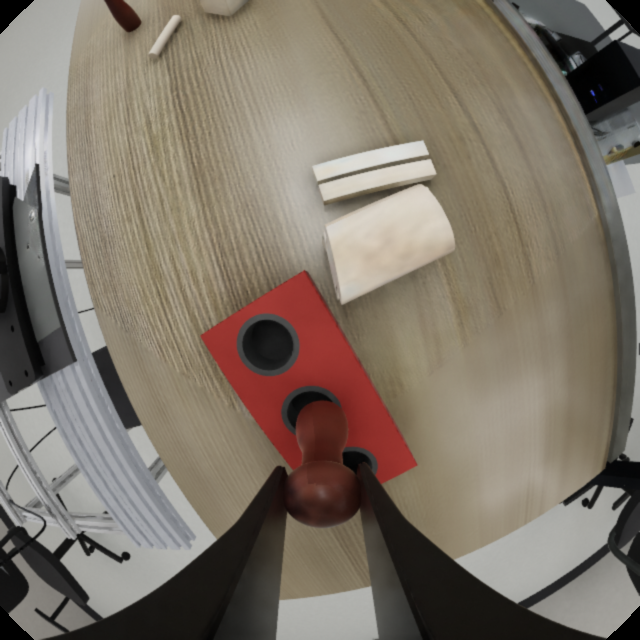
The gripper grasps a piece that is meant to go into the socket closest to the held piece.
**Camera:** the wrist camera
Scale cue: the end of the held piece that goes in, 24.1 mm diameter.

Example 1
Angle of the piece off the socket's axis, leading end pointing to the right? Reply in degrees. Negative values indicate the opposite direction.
-0.4
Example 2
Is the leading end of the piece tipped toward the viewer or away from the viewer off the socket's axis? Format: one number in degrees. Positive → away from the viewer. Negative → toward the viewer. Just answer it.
-6.2
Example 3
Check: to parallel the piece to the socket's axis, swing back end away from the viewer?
no
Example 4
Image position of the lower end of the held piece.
(322, 420)
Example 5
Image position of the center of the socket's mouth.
(311, 413)
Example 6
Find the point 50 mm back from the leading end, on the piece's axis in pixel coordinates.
(322, 499)
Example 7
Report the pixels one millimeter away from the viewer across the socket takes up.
1.8
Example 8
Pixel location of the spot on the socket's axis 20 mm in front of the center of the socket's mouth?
(310, 433)
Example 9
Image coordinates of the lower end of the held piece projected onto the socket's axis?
(311, 421)
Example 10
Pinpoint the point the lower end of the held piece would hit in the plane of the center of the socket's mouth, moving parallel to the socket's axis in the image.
(322, 413)
